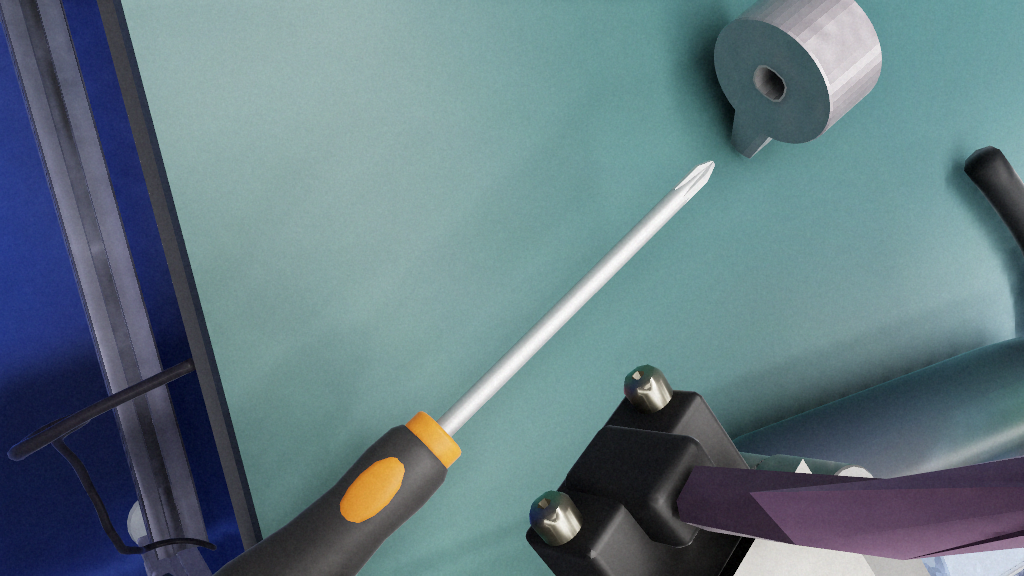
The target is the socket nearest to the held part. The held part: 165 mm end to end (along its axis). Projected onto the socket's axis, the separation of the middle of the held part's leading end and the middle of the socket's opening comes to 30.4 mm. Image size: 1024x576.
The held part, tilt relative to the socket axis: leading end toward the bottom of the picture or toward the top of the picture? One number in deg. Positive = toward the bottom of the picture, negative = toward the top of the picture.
-4

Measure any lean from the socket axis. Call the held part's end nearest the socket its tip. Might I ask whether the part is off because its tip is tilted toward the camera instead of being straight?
Yes

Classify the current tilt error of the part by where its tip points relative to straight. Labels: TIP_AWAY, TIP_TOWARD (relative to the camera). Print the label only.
TIP_TOWARD

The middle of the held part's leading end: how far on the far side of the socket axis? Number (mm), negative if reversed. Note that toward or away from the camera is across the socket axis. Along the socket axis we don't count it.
-8.2

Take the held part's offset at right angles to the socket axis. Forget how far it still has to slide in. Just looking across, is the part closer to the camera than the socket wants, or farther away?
closer
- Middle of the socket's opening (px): (769, 83)
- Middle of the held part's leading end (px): (712, 162)
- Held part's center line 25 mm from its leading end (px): (632, 241)
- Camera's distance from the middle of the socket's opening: 23.5 cm
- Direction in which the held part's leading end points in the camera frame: [0.70, -0.68, 0.23]
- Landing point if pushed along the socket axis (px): (802, 85)
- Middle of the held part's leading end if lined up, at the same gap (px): (680, 158)
